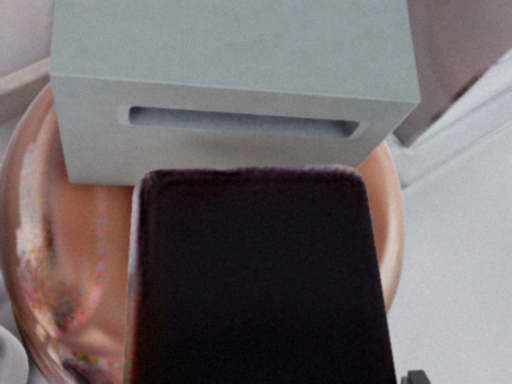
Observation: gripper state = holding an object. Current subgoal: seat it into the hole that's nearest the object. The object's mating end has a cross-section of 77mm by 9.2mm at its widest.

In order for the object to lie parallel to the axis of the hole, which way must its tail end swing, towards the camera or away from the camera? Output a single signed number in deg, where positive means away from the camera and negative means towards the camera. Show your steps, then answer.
Leading end at [248, 171]
50 mm back along its center line: [255, 314]
If it were straight, that would be at [253, 320]
The difference has a component of 3.8 px towards the camera
At about 0.52 px/mm, that's 3.8 / 0.52 = 7.3 mm
Its tail end leans asin(7.3 / 50) = 8° that way, so its leading end points away from the camera
So: 8

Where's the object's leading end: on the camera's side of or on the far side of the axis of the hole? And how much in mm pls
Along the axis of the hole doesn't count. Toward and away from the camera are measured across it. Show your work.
Leading end at [248, 171], hole at [246, 123]
Gap along the axis ≈ 19.6 mm
Pushed straight in, it lands at [246, 119]
Its miss has a component of 3.4 px towards the camera
Scale that way ≈ 1.3 px/mm
Offset = 3.4 / 1.3 = 2.6 mm
So: 2.6 mm to the camera's side

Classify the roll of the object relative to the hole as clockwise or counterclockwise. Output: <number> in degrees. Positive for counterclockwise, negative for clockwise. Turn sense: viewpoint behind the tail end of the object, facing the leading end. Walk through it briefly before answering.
Across its leading end, its midline runs from [147, 174] to [348, 168]
Matched to the hole, that would run from [146, 164] to [344, 177]
So it's rolled about 11° counterclockwise
So: 11

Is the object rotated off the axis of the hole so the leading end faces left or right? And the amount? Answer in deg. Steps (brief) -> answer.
Leading end at [248, 171]
50 mm back along its center line: [255, 314]
If it were straight, that would be at [253, 320]
The difference has a component of 2.0 px right
At about 3.28 px/mm, that's 2.0 / 3.28 = 0.6 mm
Its tail end leans asin(0.6 / 50) = 1° that way, so its leading end points left
So: 1 degree left

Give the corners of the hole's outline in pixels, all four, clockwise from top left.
[128, 105], [362, 121], [348, 138], [128, 124]

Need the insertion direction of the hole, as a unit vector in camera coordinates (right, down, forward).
[-0.04, -0.94, 0.35]
